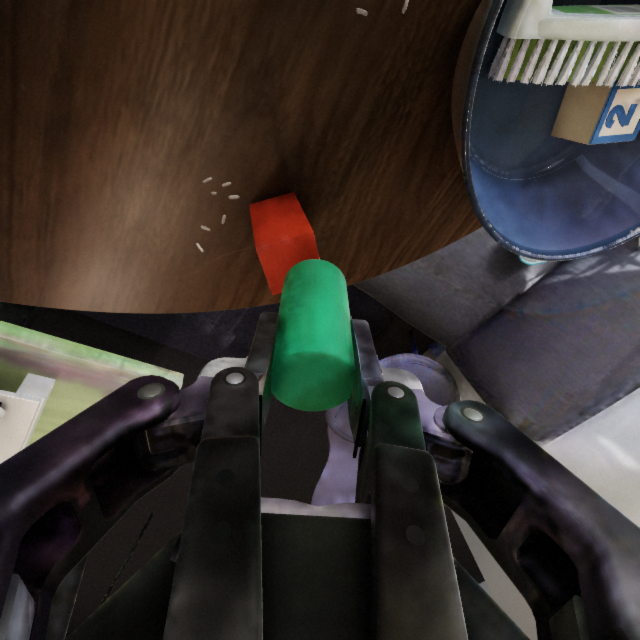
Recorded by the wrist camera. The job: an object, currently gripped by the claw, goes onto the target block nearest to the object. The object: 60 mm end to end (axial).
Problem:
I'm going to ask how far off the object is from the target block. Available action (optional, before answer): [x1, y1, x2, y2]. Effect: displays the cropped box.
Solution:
[170, 160, 410, 400]
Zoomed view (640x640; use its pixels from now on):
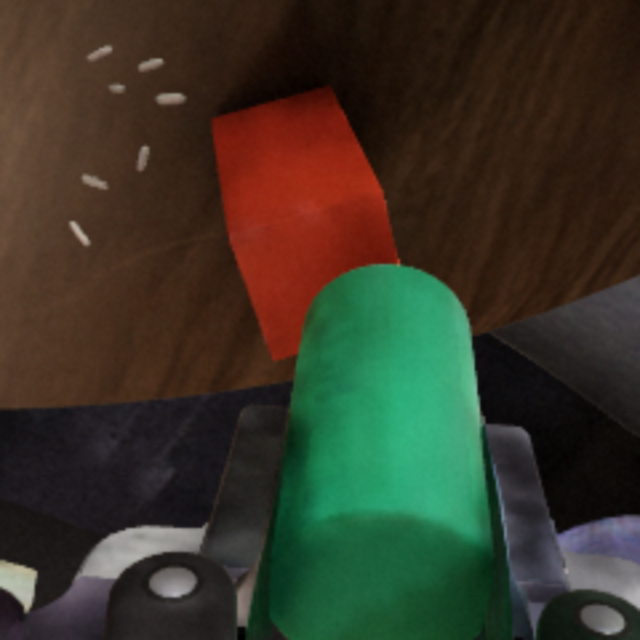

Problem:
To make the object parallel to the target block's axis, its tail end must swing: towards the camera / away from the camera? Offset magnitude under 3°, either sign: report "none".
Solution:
Away

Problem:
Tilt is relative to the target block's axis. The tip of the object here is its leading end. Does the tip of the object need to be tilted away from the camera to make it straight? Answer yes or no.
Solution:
no

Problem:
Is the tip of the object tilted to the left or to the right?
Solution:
The tip is tilted to the right.

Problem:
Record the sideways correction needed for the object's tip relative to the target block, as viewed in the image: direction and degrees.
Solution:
Left, 11°

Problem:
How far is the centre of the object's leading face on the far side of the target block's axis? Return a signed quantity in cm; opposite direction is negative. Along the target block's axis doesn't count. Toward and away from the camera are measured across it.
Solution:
0.40

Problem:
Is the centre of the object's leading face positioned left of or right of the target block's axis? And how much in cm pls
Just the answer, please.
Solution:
Right, 0.72 cm

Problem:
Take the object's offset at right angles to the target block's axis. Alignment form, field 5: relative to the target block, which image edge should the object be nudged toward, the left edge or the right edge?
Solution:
Left edge
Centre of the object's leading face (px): (386, 336)
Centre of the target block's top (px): (324, 280)
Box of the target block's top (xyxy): [225, 188, 413, 363]
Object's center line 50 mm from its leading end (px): (381, 536)
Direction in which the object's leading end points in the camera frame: [0.00, -0.60, 0.80]
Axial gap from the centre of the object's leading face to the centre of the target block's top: 1.86 cm
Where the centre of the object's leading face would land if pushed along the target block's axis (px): (367, 285)
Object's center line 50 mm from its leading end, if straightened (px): (462, 535)
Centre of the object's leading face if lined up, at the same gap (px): (340, 331)
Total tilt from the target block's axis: 12°
